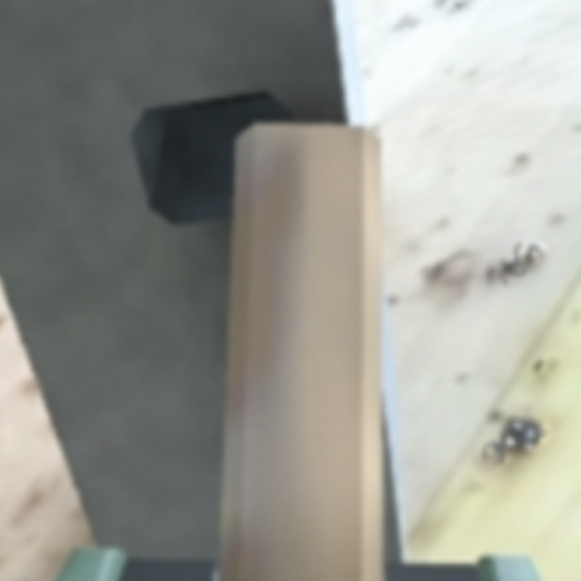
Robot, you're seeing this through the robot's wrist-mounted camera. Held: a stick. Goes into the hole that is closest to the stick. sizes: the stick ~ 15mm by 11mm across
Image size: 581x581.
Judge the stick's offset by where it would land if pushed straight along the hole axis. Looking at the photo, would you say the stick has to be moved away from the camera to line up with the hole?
Yes
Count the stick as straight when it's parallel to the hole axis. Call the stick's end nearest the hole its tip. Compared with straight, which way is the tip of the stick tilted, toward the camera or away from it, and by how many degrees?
Toward the camera, 24°
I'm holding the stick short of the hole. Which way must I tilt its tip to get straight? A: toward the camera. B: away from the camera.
B
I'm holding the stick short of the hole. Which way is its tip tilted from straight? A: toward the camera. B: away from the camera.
A
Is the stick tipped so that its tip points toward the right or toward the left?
Its tip points toward the left.
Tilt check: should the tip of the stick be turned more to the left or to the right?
right
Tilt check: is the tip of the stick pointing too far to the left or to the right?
left
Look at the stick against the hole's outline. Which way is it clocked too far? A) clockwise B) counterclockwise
A
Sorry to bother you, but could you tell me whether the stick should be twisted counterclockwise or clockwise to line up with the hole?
Counterclockwise
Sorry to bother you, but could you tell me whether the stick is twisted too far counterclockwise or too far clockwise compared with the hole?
Clockwise
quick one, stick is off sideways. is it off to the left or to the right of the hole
to the right
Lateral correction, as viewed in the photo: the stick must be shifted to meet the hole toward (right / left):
Left
